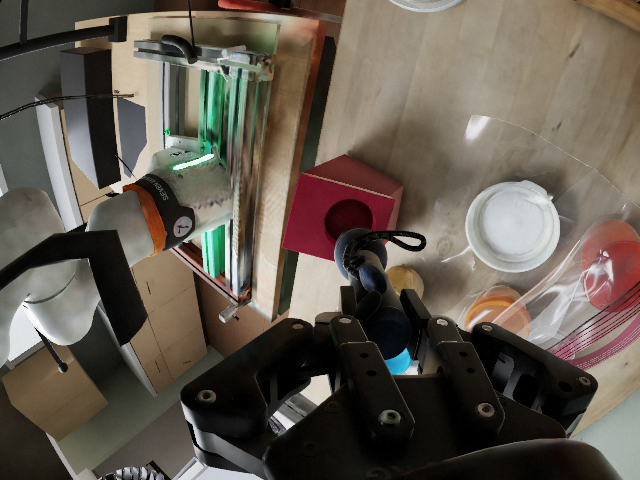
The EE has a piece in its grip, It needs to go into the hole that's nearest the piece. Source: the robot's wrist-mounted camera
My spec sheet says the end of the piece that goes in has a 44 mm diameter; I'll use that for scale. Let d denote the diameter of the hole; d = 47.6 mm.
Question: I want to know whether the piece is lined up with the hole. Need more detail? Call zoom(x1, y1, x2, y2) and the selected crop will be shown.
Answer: zoom(290, 140, 460, 310)
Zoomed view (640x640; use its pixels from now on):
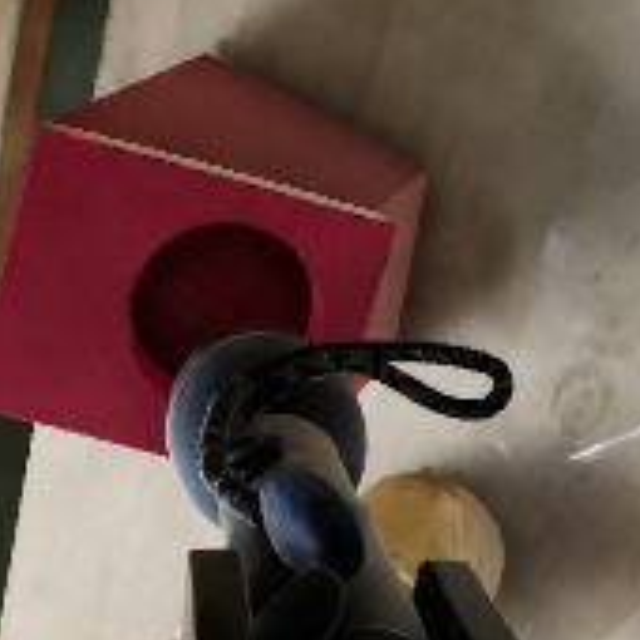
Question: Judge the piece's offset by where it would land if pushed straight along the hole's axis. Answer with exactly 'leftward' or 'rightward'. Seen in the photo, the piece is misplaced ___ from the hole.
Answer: rightward
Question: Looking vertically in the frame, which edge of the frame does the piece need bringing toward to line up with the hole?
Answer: The top edge
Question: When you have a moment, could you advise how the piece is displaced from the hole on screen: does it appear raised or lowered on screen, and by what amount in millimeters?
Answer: Lowered, 19.1 mm
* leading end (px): (259, 412)
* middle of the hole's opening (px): (226, 321)
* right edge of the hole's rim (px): (326, 322)
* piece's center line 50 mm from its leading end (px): (280, 480)
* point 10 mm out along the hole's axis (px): (229, 329)
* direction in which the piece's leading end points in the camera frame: [0.03, -0.23, 0.97]
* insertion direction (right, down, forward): [0.03, -0.24, 0.97]
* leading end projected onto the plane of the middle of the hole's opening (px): (255, 398)
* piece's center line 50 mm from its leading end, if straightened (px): (280, 482)
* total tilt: 0 deg
